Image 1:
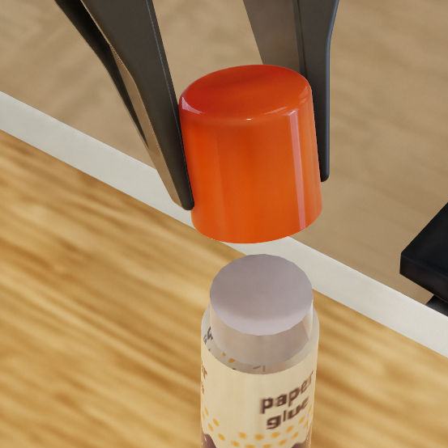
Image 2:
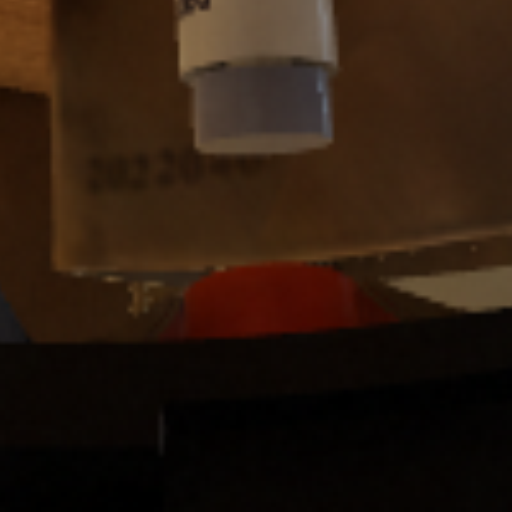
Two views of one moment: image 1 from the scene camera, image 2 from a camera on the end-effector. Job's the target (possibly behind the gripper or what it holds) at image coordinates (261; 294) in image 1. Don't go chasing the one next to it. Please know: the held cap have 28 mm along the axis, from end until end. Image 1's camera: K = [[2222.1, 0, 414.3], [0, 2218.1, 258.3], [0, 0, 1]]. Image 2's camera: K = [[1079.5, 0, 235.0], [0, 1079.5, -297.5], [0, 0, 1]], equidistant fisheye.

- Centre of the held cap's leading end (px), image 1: (257, 212)
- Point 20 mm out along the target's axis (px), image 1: (261, 234)
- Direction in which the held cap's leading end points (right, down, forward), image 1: [0.08, 0.87, 0.49]
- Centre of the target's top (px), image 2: (264, 145)
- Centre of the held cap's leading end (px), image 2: (270, 298)
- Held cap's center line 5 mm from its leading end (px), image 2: (272, 327)
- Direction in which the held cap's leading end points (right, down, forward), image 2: [-0.04, -0.57, 0.82]
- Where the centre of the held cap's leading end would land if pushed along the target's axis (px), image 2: (262, 143)
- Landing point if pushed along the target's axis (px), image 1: (257, 287)
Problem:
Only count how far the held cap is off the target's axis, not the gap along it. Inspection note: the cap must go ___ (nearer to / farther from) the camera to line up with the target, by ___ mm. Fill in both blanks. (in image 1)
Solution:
Nearer to, 2 mm
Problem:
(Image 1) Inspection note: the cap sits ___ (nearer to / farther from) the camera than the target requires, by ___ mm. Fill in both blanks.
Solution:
Farther from, 2 mm
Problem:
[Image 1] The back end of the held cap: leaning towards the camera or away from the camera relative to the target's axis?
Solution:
Away
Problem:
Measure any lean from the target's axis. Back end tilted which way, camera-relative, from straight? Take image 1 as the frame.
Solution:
Away from the camera.
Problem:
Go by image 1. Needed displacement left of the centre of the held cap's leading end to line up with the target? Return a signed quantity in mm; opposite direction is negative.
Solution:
-1
